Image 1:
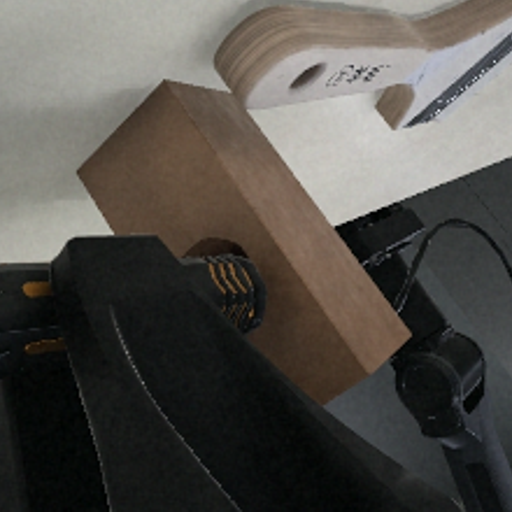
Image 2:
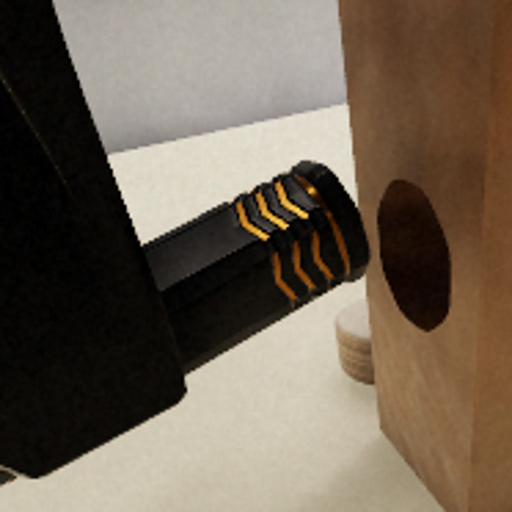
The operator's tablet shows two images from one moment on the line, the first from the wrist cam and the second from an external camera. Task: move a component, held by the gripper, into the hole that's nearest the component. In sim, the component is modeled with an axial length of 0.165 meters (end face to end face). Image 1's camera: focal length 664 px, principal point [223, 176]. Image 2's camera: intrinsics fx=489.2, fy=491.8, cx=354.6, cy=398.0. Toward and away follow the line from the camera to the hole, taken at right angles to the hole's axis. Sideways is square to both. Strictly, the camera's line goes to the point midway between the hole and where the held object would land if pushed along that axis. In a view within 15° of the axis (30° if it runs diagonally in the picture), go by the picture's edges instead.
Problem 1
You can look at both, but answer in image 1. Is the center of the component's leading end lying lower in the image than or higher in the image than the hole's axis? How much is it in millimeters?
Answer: Lower, 4.0 mm
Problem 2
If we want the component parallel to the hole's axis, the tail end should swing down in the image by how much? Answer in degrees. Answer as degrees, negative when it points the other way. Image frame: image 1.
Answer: 9
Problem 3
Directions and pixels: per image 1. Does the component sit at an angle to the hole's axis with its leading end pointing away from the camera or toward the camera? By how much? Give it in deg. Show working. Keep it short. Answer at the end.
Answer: Leading end at [236, 296]
50 mm back along its center line: [50, 314]
If it were straight, that would be at [94, 349]
The difference has a component of 38.7 px away from the camera
At about 4.45 px/mm, that's 38.7 / 4.45 = 8.7 mm
Its tail end leans asin(8.7 / 50) = 10° that way, so its leading end points toward the camera
Answer: Toward, 10°
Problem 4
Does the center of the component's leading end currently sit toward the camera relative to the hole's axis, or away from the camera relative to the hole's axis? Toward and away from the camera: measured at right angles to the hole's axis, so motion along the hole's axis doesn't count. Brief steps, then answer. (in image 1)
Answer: Image 1: leading end at [236, 296], hole at [217, 285]
Image 2: leading end at [338, 218], hole at [410, 259]
Let g be the gap along the axis, d the offset away from image 1's camera, and s the offset downward in image 1
s ≈ 4.0 mm
In image 1 it looks -3.4 mm out along the axis: 0.52 g + 0.86 d - 0.02 s = -3.4
In image 2 it looks 9.6 mm out along the axis: 0.9 g - 0.33 d - 0.29 s = 9.6
Solving: g = 8.6 mm, d = -9.1 mm
Answer: Toward
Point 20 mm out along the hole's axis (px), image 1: [173, 299]
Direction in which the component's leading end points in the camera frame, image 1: [0.66, 0.07, 0.75]
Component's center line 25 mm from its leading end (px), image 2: [199, 296]
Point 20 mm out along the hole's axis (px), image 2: [293, 292]
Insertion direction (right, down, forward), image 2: [0.91, -0.32, 0.27]
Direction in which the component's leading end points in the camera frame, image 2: [0.81, -0.54, 0.23]
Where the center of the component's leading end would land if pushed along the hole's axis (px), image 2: [386, 206]
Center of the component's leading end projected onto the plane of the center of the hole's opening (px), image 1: [252, 290]
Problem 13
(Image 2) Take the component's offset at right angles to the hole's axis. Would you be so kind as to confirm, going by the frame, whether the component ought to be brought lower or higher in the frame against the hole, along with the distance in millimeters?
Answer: Lower, 8.8 mm
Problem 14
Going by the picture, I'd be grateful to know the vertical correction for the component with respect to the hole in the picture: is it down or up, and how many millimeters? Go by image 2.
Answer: Down, 8.8 mm
